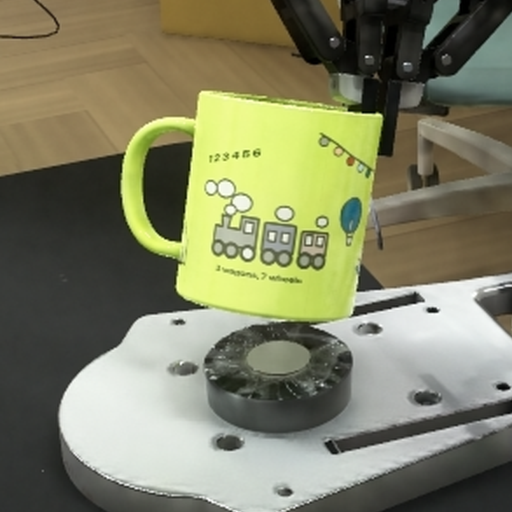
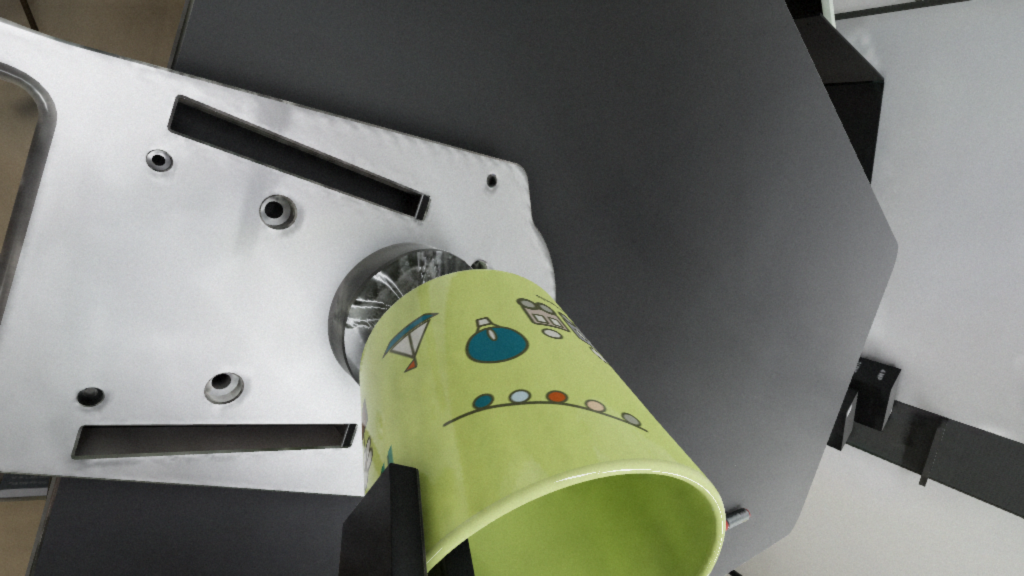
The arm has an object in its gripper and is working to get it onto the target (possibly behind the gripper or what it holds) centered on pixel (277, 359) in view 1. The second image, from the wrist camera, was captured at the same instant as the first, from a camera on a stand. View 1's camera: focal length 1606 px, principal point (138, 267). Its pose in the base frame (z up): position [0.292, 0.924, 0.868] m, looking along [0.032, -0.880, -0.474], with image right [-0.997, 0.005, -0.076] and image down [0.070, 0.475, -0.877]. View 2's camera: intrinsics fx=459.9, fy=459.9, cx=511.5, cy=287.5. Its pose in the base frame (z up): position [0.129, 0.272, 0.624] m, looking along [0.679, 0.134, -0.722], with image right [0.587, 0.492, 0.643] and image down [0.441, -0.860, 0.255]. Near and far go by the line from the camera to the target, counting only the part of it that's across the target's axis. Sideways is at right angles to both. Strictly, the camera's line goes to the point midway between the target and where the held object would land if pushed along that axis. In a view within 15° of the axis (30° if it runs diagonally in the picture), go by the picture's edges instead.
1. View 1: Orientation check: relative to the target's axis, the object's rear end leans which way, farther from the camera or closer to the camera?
farther
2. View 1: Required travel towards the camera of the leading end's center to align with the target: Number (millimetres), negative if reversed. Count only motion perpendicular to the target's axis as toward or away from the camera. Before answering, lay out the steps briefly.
View 1: leading end at (263, 303), target at (277, 359)
View 2: leading end at (469, 362), target at (425, 328)
Let g be the gap along the axis, d the offset away from view 1's camera, and s the offset to the right in view 1
s ≈ -5.6 mm
In view 1 it looks 26.4 mm out along the axis: 0.85 g + 0.53 d = 26.4
In view 2 it looks 2.3 mm across the axis (down is positive): 1.0 d = 2.3
Solving: g = 29.6 mm, d = 2.3 mm
Final answer: 2.3
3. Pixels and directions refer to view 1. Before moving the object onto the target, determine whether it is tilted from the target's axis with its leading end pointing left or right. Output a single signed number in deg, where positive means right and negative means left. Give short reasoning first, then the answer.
Leading end at (263, 303)
50 mm back along its center line: (277, 199)
If it were straight, that would be at (259, 209)
The difference has a component of 19.1 px right
At about 2.16 px/mm, that's 19.1 / 2.16 = 8.8 mm
Its rear end leans asin(8.8 / 50) = 10° that way, so its leading end points left
Final answer: -10
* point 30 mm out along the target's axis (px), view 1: (275, 305)
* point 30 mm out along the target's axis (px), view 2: (464, 352)
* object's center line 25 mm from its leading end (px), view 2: (486, 403)
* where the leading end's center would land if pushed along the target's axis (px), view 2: (431, 338)
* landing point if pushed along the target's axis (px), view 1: (265, 356)
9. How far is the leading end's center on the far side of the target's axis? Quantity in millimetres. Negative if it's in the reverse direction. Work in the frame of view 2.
5.6
